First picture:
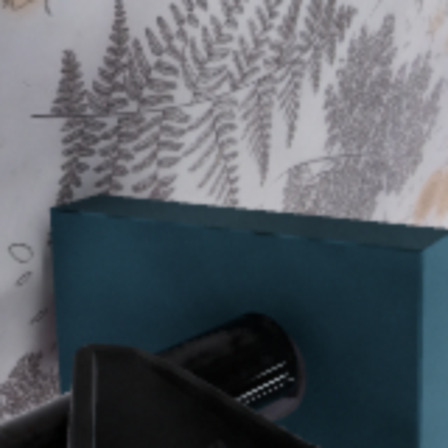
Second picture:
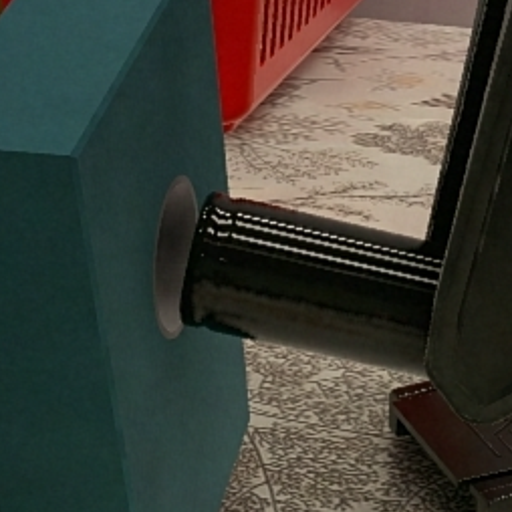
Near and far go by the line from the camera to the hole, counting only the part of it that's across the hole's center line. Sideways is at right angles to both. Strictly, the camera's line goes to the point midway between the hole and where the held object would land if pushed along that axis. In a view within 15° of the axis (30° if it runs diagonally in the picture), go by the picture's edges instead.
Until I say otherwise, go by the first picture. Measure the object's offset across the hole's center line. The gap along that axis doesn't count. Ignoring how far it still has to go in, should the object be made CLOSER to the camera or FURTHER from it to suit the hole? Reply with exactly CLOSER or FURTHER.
FURTHER
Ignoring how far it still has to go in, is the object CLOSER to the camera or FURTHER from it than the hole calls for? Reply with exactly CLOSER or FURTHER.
CLOSER
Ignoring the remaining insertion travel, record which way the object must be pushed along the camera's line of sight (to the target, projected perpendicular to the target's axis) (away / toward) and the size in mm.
Away, 6.7 mm
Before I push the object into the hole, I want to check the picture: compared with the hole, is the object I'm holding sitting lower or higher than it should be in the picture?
higher
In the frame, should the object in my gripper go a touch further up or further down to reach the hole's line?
down
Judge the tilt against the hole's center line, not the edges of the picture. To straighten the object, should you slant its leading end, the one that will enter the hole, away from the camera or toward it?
away
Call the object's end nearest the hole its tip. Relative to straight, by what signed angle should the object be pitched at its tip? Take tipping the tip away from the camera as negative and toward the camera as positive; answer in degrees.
-13°
